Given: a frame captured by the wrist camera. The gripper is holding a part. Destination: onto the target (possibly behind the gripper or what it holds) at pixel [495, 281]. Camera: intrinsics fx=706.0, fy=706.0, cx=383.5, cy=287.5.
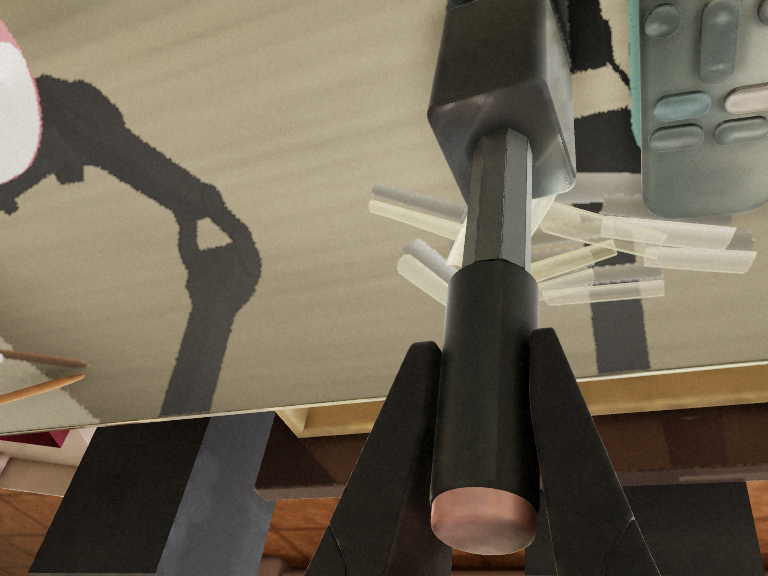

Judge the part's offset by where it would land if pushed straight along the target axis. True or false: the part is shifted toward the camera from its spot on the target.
False
